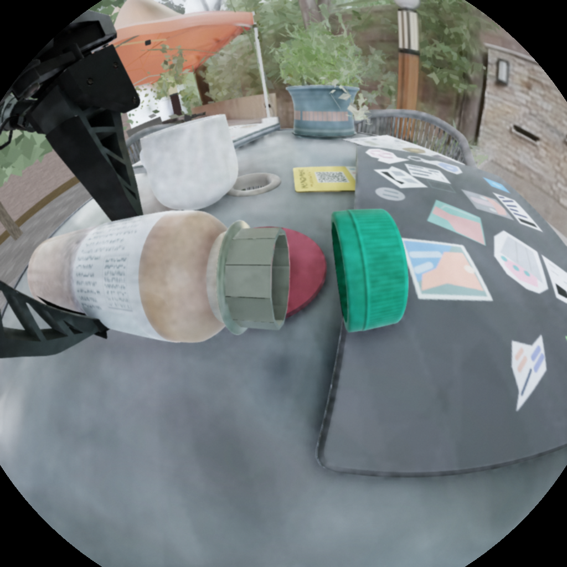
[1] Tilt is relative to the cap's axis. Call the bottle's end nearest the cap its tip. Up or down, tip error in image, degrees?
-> Down 9°
